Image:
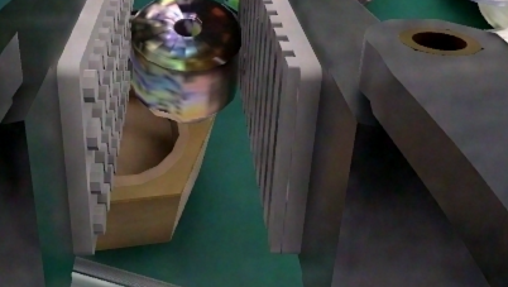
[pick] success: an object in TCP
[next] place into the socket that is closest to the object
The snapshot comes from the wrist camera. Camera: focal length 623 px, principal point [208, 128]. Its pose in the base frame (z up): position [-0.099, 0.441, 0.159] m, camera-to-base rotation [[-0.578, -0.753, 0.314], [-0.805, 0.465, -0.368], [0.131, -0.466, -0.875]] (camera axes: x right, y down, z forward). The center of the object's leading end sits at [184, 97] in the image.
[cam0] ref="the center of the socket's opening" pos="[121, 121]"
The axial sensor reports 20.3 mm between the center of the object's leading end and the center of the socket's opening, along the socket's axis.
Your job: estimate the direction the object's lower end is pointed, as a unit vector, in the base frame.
[-0.21, 0.07, -0.98]

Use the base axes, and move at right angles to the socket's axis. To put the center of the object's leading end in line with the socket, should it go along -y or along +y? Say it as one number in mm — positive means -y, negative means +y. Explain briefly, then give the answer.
Move right ≈ -11.8 mm, along [-0.62, -0.79, 0.00]
Move farther from the camera ≈ 4.6 mm, along [0.79, -0.62, 0.00]
y: -11.8 × -0.79 + 4.6 × -0.62 = 6.5 mm
=> -6.5

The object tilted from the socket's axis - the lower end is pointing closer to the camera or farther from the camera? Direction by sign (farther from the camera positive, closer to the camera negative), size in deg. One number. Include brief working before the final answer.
If it were straight, the object would be seen about 31° from end-on
It's seen about 43° from end-on
Its tail end leans 43 - 31 = 12° farther from the camera, so its lower end points closer to the camera
=> -12

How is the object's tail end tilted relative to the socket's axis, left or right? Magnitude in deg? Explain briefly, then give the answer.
Lower end at [184, 97]
10 mm back along its center line: [186, 57]
If it were straight, that would be at [189, 67]
The difference has a component of 4.4 px left
At about 5.91 px/mm, that's 4.4 / 5.91 = 0.7 mm
Its tail end leans asin(0.7 / 10) = 4° that way, so its lower end points right
=> Left, 4 degrees

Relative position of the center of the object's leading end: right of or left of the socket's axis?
Right

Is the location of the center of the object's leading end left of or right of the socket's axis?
Right

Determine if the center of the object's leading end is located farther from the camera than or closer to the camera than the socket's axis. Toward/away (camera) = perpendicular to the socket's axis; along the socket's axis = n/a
Closer

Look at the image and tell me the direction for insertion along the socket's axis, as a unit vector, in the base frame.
[0.00, 0.00, -1.00]

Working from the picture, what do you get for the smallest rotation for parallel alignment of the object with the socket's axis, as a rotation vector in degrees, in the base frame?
[-4, -12, 0]

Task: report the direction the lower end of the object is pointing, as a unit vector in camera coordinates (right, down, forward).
[-0.06, 0.65, 0.76]

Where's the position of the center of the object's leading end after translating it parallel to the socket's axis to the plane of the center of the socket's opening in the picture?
[174, 146]

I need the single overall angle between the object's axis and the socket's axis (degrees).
13 degrees
